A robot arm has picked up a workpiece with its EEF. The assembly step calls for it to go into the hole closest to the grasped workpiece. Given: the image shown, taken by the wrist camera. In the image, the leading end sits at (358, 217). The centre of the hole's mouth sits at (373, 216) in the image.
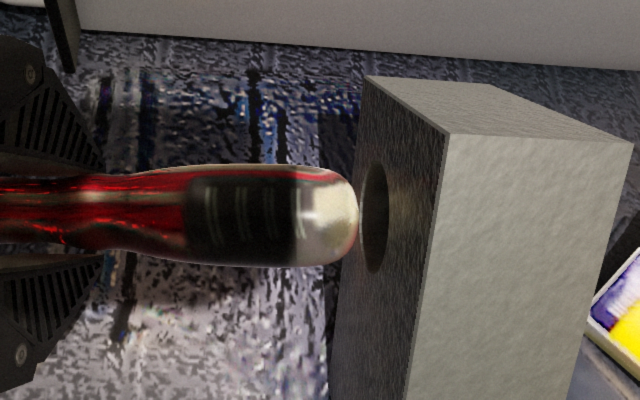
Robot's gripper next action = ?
Swing the workpiece's tail end 13 degrees closer to the camera, pivoting on its leading end. Shift the workpiece 1.32 cm closer to the camera. Then push it straight in.
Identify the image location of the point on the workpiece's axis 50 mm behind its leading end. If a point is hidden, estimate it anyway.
(197, 215)
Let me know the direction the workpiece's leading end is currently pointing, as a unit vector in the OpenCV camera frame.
[1.00, 0.02, -0.04]
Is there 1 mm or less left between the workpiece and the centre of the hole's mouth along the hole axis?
yes
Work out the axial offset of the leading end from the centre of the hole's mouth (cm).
0.08 cm
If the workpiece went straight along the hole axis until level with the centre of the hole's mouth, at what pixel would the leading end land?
(361, 217)
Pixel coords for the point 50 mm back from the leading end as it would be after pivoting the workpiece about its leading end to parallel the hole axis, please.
(193, 212)
